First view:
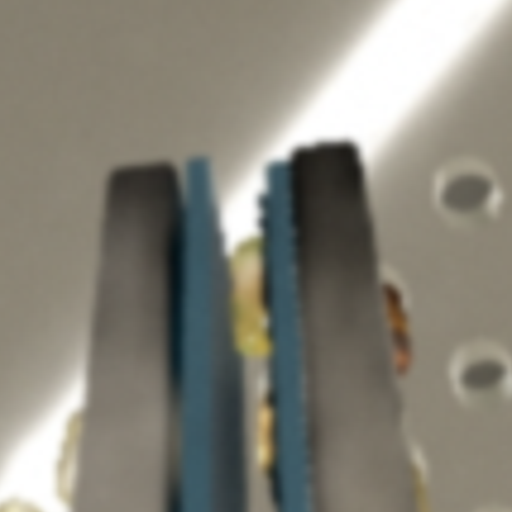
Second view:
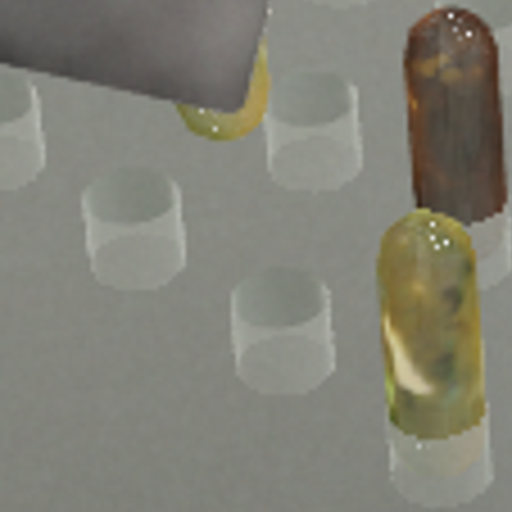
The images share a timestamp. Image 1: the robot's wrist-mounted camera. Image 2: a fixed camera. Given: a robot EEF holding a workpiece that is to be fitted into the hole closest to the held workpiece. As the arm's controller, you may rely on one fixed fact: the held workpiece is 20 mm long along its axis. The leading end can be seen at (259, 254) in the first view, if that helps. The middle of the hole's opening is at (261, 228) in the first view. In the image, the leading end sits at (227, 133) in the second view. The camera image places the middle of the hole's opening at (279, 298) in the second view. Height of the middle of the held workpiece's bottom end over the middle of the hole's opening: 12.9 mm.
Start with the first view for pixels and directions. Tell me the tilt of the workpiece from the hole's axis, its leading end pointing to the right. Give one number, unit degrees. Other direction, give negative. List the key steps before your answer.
Leading end at (259, 254)
10 mm back along its center line: (257, 294)
If it were straight, that would be at (258, 296)
The difference has a component of 0.9 px to the left
At about 10.86 px/mm, that's 0.9 / 10.86 = 0.1 mm
Its back end leans asin(0.1 / 10) = 1° that way, so its leading end points to the right
Answer: 1
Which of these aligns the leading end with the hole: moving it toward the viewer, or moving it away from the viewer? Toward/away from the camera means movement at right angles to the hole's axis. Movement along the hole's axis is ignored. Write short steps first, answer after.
The first view: leading end at (259, 254), hole at (261, 228)
The second view: leading end at (227, 133), hole at (279, 298)
Let g be the gap along the axis, d the offset away from the first view's camera, and s the offset to the right in the first view
s ≈ -0.1 mm
In the first view it looks 2.6 mm out along the axis: 0.38 g + 0.93 d = 2.6
In the second view it looks 10.6 mm out along the axis: 0.79 g - 0.19 d + 0.58 s = 10.6
Solving: g = 12.9 mm, d = -2.5 mm
Answer: away
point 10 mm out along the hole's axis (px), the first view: (260, 265)
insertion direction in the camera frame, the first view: [0.05, -0.42, 0.91]
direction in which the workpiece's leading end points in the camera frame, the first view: [0.05, -0.40, 0.92]
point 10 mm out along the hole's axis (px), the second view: (267, 172)
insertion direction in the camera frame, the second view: [0.08, 0.84, 0.54]
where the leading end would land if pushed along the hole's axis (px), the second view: (242, 295)
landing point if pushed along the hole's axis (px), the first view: (260, 207)
